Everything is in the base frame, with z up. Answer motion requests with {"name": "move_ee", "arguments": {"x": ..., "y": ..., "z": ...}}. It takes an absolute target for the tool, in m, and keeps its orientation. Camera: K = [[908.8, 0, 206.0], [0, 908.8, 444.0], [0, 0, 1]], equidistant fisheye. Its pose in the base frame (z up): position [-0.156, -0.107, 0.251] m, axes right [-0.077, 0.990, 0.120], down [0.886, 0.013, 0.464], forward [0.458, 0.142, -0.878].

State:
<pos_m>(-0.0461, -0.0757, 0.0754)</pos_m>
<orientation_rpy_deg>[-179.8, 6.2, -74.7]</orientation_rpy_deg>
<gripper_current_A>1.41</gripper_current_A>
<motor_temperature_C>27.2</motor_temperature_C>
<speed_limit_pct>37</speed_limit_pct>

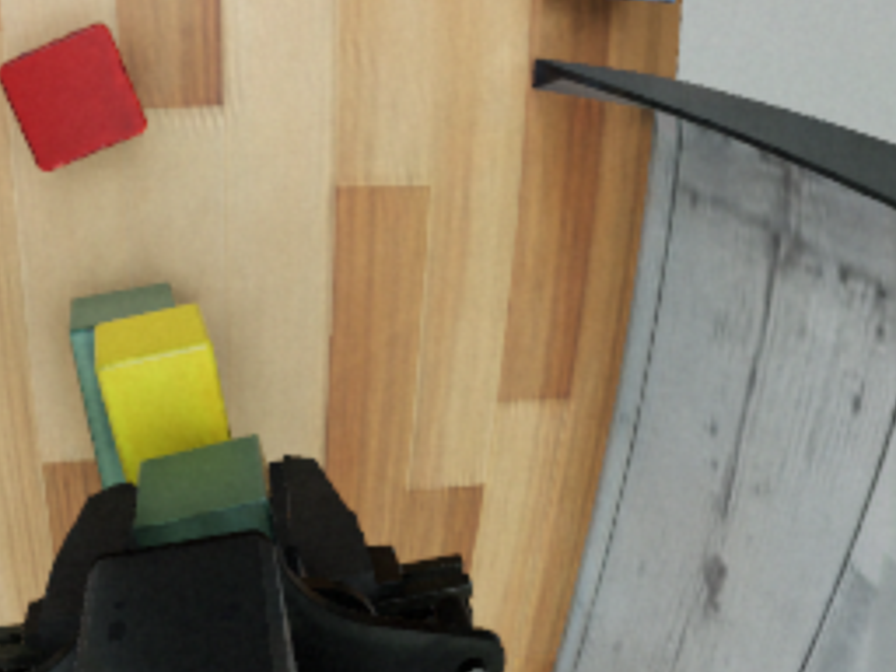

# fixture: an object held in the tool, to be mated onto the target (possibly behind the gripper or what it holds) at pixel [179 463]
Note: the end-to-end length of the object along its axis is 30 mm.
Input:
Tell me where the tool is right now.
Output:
(-0.0461, -0.0757, 0.0754)

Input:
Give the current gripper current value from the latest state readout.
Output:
1.41 A
